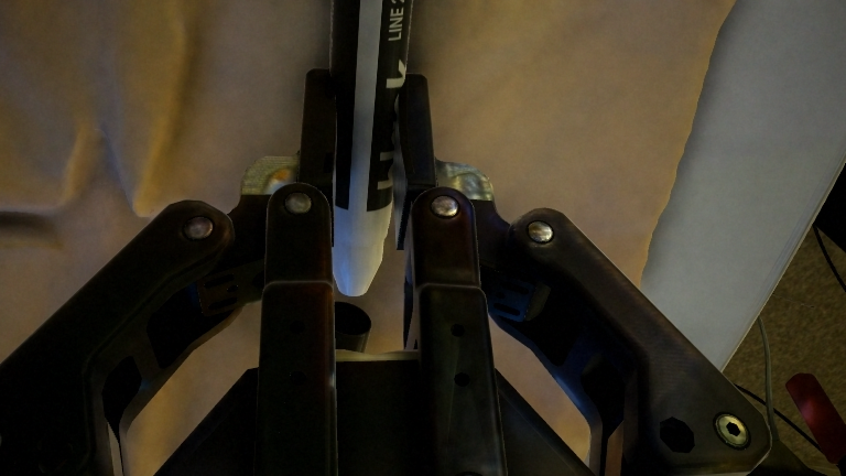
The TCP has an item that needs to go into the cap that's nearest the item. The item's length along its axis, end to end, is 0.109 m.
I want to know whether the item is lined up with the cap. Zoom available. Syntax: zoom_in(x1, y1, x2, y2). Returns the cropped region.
zoom_in(280, 110, 560, 390)
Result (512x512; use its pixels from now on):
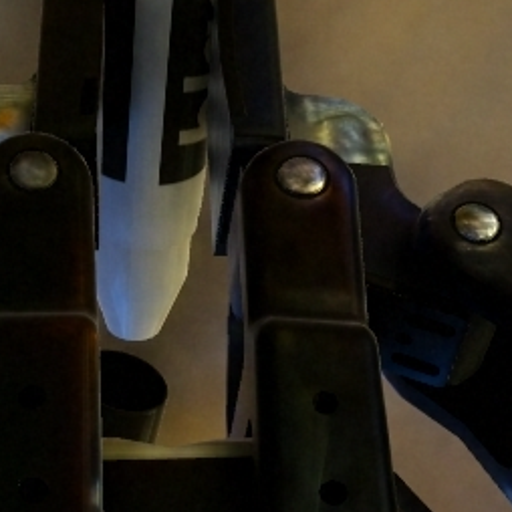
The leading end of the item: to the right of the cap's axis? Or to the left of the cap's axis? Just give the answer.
Left
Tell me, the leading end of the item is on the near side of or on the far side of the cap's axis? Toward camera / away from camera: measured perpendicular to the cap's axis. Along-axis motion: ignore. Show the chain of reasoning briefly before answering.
Leading end at [133, 324], cap at [120, 380]
Gap along the axis ≈ 14.7 mm
Pushed straight in, it lands at [107, 400]
Its miss has a component of 23.5 px to the near side
Scale that way ≈ 3.85 px/mm
Offset = 23.5 / 3.85 = 6.1 mm
Answer: Near side
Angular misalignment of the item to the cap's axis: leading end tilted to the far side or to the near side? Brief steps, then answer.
If it were straight, the item would be seen about 57° from end-on
It's seen about 54° from end-on
Its tail end leans 57 - 54 = 3° to the near side, so its leading end points to the far side
Answer: Far side
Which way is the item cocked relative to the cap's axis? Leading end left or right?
Right
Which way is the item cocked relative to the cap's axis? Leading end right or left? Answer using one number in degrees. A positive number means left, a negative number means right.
-13
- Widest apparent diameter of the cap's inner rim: 93 px
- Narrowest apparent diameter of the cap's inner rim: 55 px
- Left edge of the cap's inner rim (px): [76, 365]
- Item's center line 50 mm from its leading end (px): [155, 8]
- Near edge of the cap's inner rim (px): [111, 407]
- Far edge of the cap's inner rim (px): [129, 355]
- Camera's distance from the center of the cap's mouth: 21.1 cm
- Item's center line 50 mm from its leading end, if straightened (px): [240, 21]
